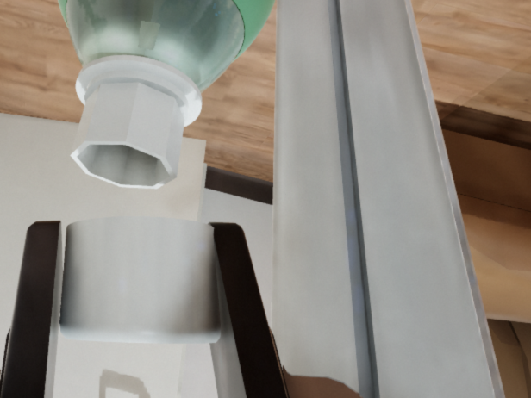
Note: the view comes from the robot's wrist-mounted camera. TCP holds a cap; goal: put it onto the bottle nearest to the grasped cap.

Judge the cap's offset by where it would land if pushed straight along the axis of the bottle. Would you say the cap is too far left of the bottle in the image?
No

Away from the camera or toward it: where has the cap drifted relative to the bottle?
Toward it

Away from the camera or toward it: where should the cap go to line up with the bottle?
Away from it

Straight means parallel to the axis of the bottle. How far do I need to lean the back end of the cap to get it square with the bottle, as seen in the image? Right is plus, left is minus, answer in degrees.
-11°

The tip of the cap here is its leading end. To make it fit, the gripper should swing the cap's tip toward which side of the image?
Right

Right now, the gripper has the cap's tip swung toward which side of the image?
Left

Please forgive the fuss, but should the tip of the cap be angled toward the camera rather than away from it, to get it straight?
No

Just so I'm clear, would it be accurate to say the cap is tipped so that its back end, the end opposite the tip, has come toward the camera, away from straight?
No
